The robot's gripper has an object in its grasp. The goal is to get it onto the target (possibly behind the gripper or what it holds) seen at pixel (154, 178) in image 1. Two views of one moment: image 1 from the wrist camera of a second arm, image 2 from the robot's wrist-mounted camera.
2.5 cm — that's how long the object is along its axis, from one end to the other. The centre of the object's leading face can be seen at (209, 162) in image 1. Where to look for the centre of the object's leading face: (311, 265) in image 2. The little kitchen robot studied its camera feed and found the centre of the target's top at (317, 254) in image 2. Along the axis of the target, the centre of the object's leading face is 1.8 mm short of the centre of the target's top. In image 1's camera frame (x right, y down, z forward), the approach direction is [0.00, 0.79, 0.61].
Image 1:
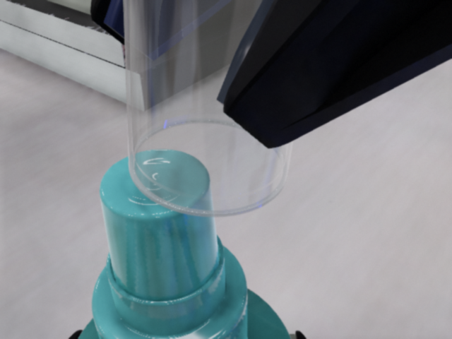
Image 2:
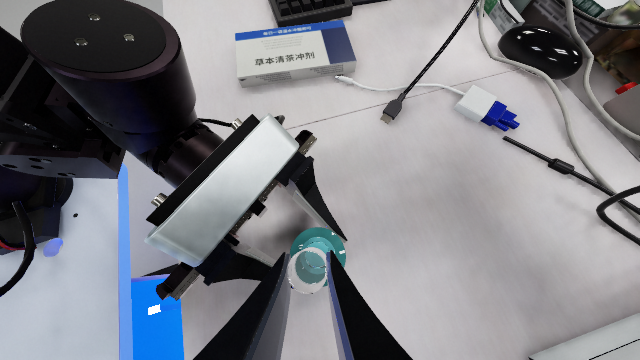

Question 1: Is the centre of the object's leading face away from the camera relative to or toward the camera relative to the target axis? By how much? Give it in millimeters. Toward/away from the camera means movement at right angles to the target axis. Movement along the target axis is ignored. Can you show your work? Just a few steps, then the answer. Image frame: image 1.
Lower end at (209, 162), target at (154, 178)
Gap along the axis ≈ 1.8 mm
Pushed straight on, it lands at (209, 173)
Its miss has a component of 1.2 px away from the camera
Scale that way ≈ 4.7 px/mm
Offset = 1.2 / 4.7 = 0.3 mm
Answer: 0.3 mm away
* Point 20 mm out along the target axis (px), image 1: (135, 27)
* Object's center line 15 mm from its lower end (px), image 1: (216, 52)
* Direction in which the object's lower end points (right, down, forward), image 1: [-0.08, 0.79, 0.61]
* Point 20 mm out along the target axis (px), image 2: (316, 253)
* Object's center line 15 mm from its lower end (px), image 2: (309, 268)
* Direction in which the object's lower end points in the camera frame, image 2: [0.05, 0.29, 0.96]
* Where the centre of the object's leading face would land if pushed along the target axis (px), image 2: (311, 265)
